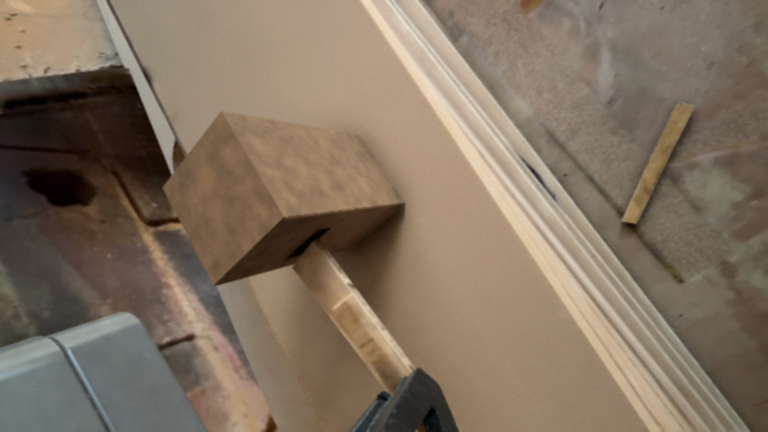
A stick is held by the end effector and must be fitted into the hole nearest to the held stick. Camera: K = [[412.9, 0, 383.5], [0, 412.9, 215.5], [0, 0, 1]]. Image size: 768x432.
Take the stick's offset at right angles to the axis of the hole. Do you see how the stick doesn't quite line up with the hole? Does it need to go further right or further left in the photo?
It needs to go further right.

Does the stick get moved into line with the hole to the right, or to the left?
right

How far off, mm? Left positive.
3 mm

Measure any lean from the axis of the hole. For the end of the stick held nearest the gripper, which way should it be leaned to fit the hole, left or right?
left

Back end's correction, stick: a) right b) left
b

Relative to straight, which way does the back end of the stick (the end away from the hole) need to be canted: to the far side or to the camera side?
Camera side
